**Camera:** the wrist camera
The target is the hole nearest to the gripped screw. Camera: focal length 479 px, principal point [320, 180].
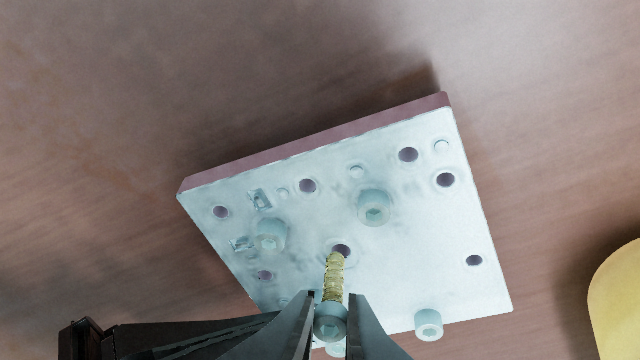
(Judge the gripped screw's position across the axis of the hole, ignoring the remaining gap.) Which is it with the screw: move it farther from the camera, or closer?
Move it closer to the camera, 2 mm.

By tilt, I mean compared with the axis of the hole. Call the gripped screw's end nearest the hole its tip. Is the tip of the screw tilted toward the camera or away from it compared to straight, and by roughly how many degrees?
Away from the camera, 11°

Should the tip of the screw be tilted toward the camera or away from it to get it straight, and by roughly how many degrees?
Toward the camera, 11°

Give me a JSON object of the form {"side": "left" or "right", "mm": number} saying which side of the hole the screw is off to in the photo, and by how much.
{"side": "left", "mm": 2}

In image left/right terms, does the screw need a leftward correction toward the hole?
No

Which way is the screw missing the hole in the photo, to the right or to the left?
It's missing it to the left.
